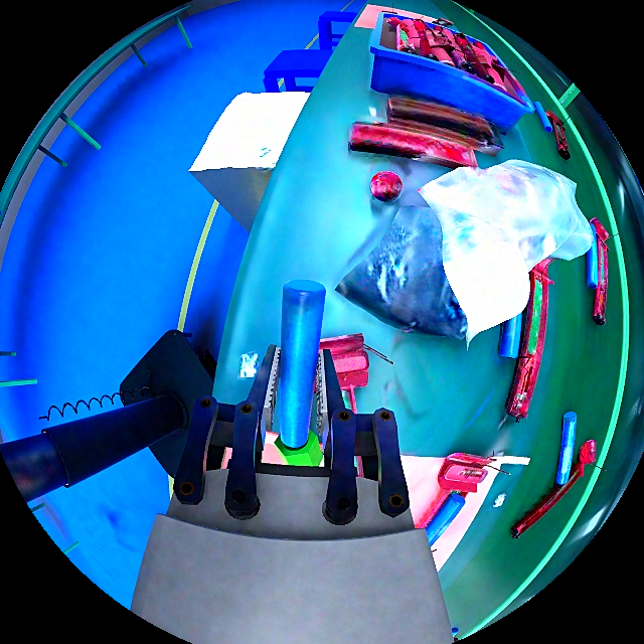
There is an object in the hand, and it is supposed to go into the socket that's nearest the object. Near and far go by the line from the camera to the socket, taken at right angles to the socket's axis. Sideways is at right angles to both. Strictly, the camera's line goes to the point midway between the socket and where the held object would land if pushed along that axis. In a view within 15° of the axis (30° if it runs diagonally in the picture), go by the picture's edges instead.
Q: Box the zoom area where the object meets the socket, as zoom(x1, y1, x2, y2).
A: zoom(240, 350, 370, 480)
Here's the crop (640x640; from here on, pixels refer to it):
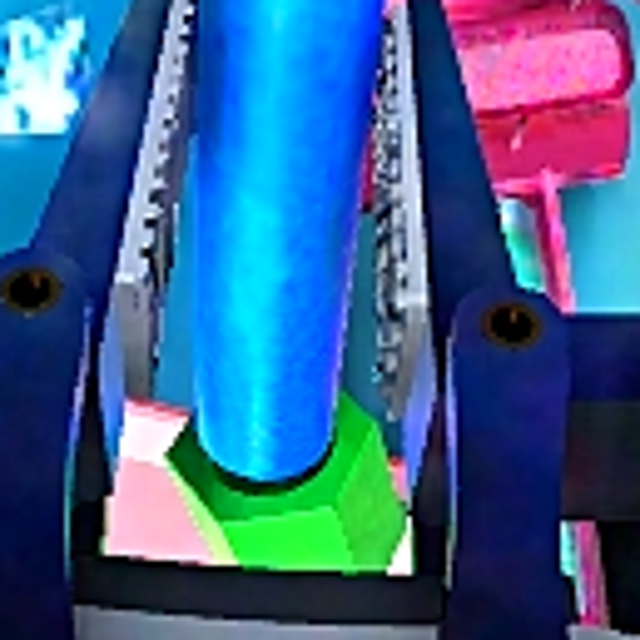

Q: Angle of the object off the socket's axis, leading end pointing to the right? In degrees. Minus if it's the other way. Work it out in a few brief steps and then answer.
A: Leading end at x=264, y=430
50 mm back along its center line: x=274, y=250
If it were straight, that would be at x=198, y=245
The difference has a component of 70.2 px to the right
At about 6.37 px/mm, that's 70.2 / 6.37 = 11.0 mm
Its rear end leans asin(11.0 / 50) = 13° that way, so its leading end points to the left
Final answer: -13

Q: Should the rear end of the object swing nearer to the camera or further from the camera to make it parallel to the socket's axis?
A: Further
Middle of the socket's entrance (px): x=269, y=440
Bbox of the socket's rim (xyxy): [202, 388, 336, 496]
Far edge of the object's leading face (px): x=247, y=381
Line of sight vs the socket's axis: 38°
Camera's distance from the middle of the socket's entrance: 22.8 cm
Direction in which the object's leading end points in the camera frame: [-0.11, 0.88, 0.46]
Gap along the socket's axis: 3.7 mm
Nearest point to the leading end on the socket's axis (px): x=264, y=429
